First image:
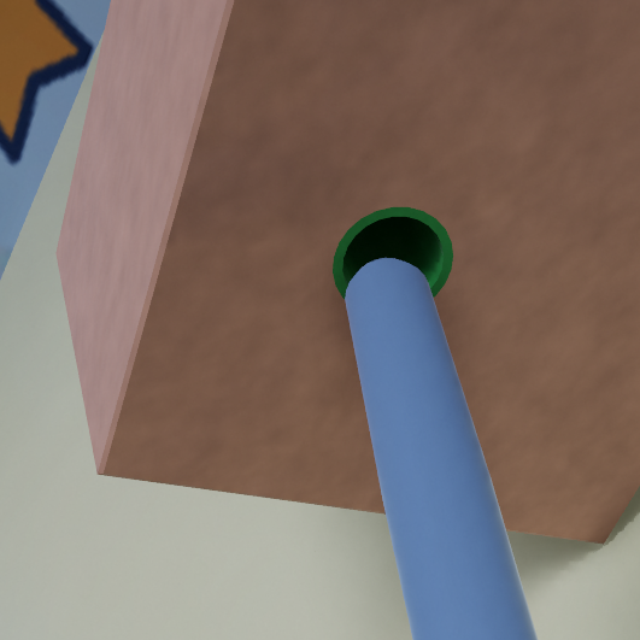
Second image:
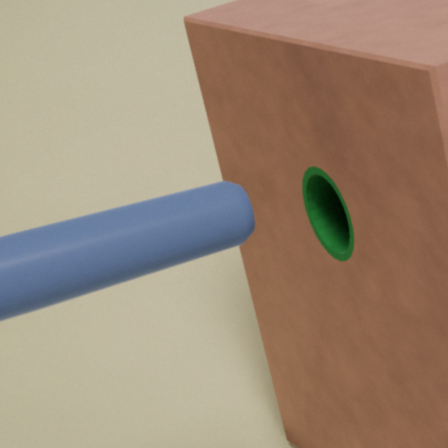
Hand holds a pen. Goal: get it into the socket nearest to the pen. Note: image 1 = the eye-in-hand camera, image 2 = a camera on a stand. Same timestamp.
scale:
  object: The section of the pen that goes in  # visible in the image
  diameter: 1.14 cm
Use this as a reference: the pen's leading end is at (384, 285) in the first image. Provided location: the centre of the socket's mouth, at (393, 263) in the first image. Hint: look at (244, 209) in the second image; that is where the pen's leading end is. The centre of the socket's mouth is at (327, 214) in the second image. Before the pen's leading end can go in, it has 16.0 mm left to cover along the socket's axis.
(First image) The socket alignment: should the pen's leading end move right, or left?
right
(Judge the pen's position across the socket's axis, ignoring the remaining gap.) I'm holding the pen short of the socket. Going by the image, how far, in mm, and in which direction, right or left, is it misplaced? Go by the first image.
2.0 mm, left
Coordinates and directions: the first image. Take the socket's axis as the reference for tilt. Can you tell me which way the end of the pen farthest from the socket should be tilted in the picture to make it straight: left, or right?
Right
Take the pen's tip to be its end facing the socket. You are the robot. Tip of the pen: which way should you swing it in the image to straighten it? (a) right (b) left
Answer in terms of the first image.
b
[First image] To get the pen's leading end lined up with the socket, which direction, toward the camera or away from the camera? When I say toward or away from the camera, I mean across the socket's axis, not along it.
away
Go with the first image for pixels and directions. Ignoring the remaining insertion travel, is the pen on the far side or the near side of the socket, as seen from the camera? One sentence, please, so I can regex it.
It is on the near side.
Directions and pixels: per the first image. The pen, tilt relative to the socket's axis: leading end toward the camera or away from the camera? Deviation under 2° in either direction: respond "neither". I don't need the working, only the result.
neither
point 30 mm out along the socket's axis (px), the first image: (455, 412)
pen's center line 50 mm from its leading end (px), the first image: (467, 610)
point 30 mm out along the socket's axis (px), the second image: (158, 279)
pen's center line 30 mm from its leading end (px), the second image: (52, 263)
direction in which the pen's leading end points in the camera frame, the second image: [0.89, -0.27, 0.36]
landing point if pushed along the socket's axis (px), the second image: (335, 175)
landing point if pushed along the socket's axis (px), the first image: (354, 208)
